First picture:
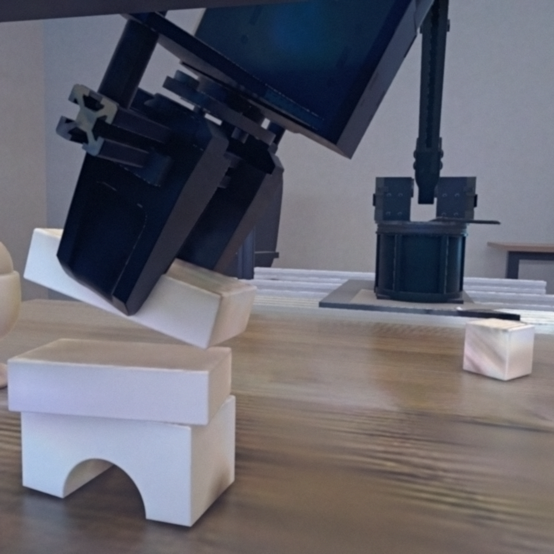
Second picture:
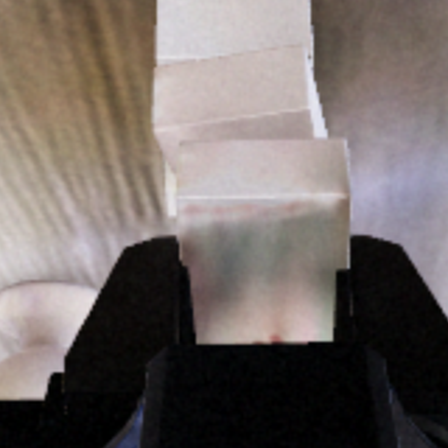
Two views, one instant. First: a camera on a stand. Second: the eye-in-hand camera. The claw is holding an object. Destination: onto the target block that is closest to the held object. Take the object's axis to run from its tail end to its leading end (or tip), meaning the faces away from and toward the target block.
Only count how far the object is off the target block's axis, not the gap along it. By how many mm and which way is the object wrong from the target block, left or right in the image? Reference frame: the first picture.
3.4 mm right
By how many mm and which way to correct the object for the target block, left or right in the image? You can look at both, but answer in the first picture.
3.4 mm left
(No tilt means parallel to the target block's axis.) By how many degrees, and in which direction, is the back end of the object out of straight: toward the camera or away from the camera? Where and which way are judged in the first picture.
7°, toward the camera
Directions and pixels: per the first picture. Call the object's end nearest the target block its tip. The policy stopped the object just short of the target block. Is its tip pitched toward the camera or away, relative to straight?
Its tip is pitched away from the camera.
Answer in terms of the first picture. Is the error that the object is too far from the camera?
No
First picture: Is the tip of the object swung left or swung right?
It's swung left.
